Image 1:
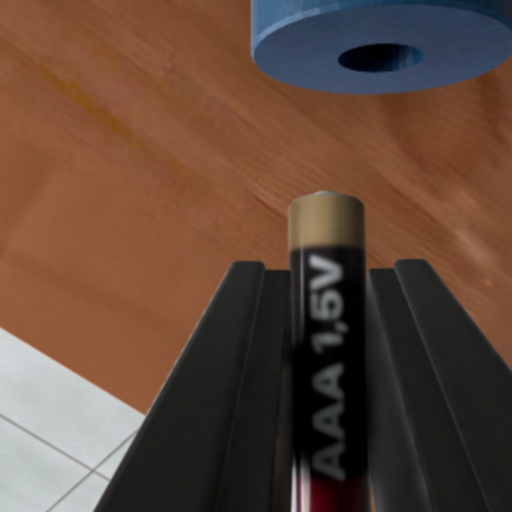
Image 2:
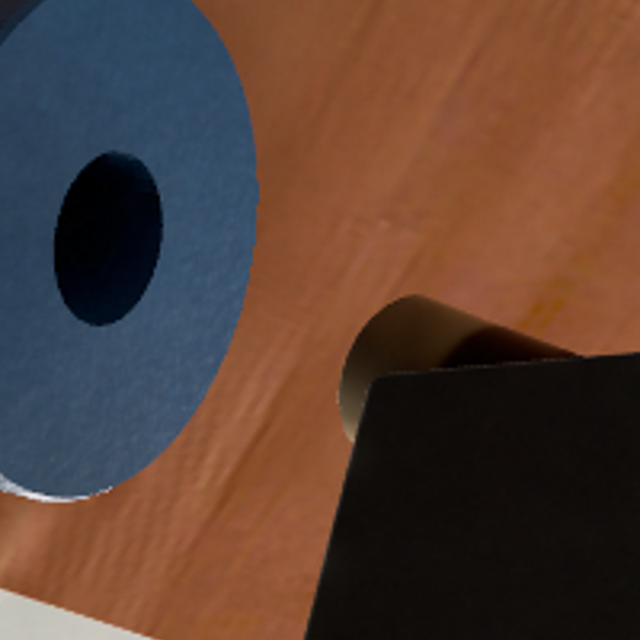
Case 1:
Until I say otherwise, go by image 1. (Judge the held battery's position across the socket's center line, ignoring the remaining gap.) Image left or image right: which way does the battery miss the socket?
Image left
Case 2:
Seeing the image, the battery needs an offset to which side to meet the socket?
The right
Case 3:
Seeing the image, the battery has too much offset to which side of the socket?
The left
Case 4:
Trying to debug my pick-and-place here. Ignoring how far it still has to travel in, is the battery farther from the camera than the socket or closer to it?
Closer
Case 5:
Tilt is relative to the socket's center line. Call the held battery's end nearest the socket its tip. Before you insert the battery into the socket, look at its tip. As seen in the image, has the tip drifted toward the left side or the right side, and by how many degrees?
The left side, 2 degrees
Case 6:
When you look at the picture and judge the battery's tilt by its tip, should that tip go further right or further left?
The tip should go further right.
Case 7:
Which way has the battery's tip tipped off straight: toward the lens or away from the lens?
Away from the lens, by 13°.
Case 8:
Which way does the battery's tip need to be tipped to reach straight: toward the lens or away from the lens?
Toward the lens, by 13°.
